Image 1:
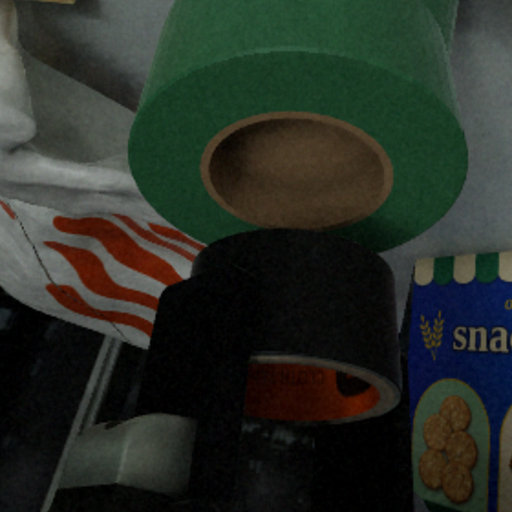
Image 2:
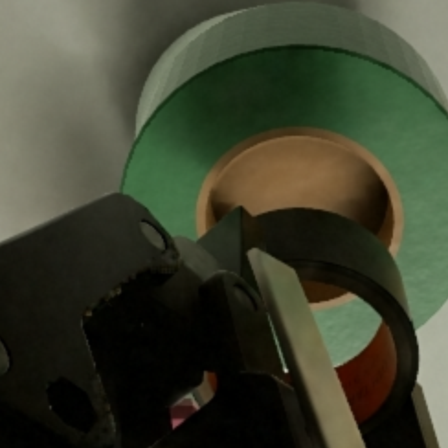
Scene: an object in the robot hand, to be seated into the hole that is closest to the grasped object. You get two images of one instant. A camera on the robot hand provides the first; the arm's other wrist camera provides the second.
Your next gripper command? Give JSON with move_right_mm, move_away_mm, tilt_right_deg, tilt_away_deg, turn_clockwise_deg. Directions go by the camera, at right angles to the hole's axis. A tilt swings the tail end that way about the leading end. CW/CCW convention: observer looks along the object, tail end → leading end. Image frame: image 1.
{"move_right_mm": -0.2, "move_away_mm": 3.0, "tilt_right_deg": 0, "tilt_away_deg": -3, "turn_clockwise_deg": 0}
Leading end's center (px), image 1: [292, 279]
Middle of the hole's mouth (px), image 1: [296, 178]
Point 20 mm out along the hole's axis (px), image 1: [293, 242]
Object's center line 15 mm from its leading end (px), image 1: [289, 344]
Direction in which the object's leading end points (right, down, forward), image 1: [0.05, -0.76, 0.65]
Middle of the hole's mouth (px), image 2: [299, 224]
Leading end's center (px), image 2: [300, 302]
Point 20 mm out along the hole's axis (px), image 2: [300, 264]
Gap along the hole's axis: 31.7 mm
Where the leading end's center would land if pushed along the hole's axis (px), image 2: [298, 235]
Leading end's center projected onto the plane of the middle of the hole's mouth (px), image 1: [297, 172]
